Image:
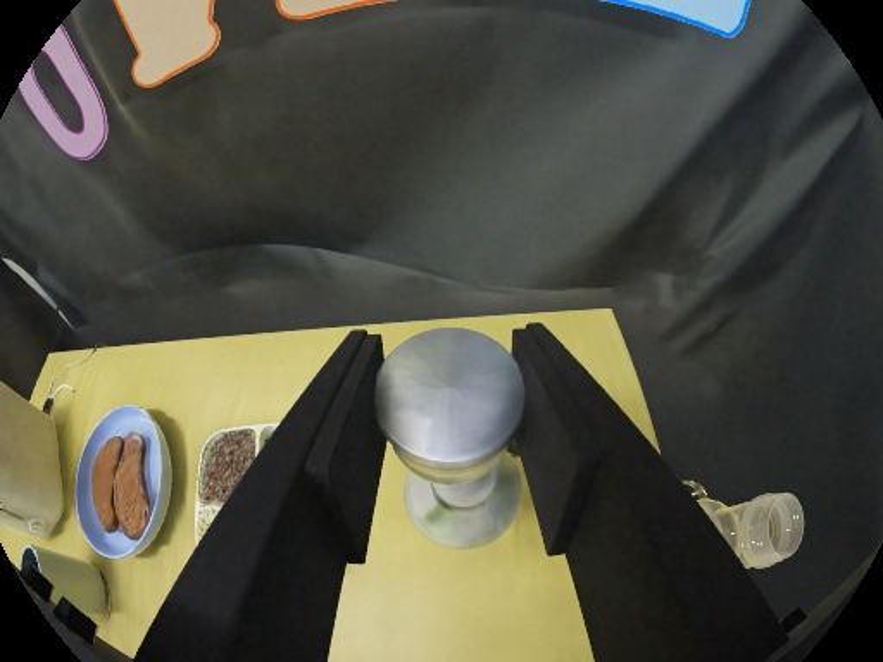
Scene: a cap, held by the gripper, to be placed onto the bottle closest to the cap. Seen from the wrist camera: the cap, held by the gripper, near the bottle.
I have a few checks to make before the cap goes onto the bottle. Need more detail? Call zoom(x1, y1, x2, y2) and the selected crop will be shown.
zoom(320, 310, 520, 510)
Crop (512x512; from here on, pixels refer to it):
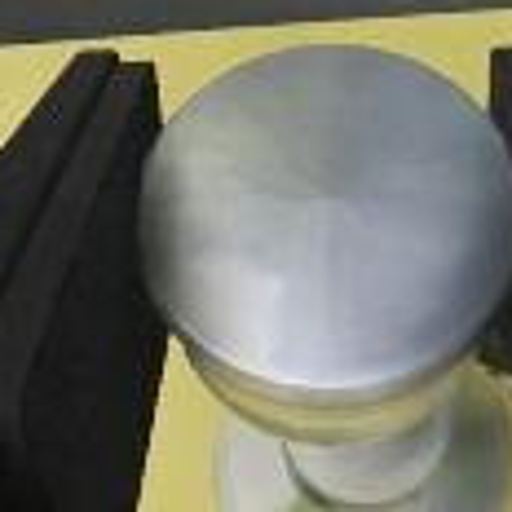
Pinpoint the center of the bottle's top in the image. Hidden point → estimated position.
(367, 397)
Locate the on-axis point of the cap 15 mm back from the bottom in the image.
(330, 237)
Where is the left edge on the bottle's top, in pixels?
(274, 398)
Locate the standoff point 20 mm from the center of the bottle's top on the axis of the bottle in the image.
(369, 360)
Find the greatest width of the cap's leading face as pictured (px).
305 px
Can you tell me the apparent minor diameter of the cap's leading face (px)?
283 px
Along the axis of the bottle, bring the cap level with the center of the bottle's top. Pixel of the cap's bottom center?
(341, 410)
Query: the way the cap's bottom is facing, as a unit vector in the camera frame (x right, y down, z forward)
[0.03, 0.58, 0.82]
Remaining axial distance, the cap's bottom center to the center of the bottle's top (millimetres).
Hard to tell from nearly end-on: about 39 to 53 mm. A side view would help.
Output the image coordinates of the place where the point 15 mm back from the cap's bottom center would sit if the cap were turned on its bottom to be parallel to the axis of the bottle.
(326, 234)
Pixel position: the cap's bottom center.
(331, 299)
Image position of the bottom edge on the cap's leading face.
(333, 450)
